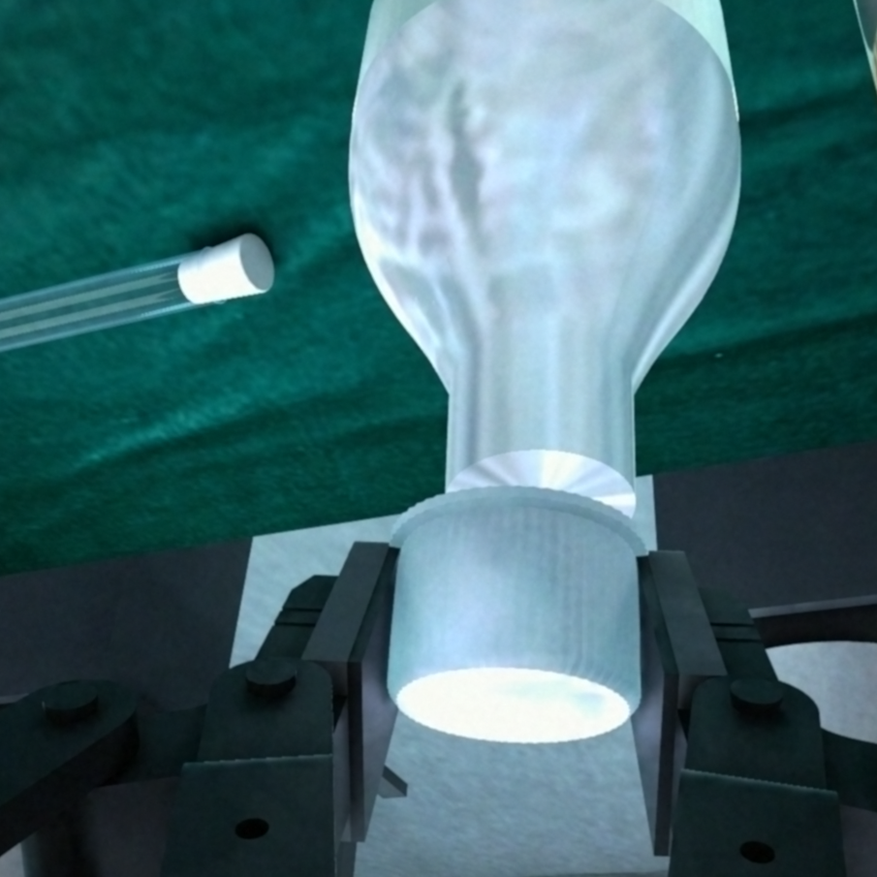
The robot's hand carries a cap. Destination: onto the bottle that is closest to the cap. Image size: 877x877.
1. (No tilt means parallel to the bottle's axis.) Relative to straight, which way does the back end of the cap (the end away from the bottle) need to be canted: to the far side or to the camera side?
Camera side

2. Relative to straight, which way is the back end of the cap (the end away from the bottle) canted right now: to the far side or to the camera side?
Far side

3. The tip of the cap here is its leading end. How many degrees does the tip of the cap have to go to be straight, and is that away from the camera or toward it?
4.0°, away from the camera

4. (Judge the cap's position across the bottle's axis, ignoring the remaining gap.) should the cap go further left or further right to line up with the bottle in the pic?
further right

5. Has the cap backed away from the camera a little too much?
Yes
